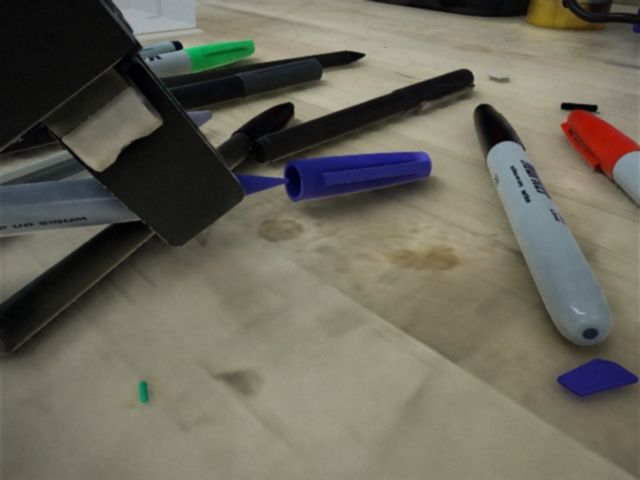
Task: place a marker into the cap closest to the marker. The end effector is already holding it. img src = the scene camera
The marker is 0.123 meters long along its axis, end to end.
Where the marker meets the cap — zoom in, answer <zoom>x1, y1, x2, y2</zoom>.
<zoom>230, 130, 350, 250</zoom>
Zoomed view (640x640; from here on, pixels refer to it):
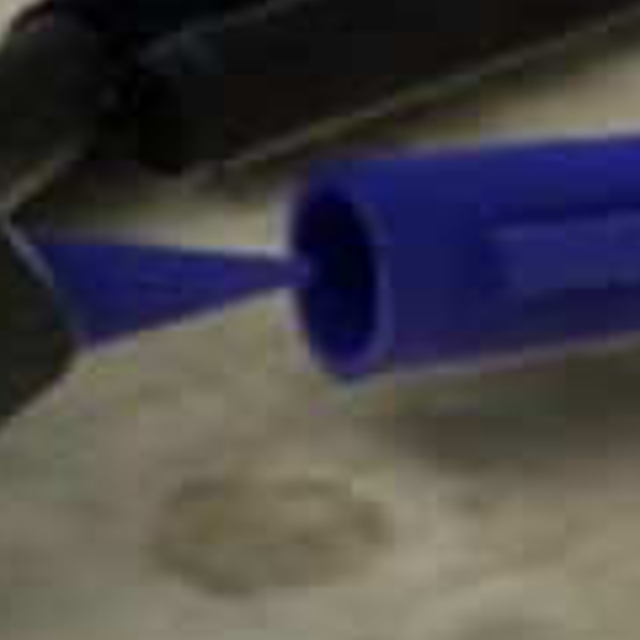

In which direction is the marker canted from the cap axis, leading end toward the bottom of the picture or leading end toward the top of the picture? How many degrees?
down, 1°

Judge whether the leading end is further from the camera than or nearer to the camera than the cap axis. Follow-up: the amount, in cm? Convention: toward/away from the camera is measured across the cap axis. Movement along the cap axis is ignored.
nearer, 0.64 cm

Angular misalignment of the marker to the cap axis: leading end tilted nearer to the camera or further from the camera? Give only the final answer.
nearer

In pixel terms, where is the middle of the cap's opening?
[336, 274]

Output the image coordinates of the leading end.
[313, 270]

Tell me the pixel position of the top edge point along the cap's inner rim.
[325, 185]

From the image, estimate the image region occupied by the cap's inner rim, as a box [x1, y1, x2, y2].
[296, 185, 379, 362]

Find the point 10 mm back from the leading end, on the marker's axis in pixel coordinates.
[120, 290]

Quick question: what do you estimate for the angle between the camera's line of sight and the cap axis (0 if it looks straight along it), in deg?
63°

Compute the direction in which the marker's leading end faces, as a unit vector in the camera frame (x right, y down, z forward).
[0.92, -0.14, 0.37]

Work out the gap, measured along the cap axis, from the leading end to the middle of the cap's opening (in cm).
0.45 cm

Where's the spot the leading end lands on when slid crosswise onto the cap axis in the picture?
[260, 284]

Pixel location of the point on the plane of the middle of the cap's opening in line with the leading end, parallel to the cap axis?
[392, 260]
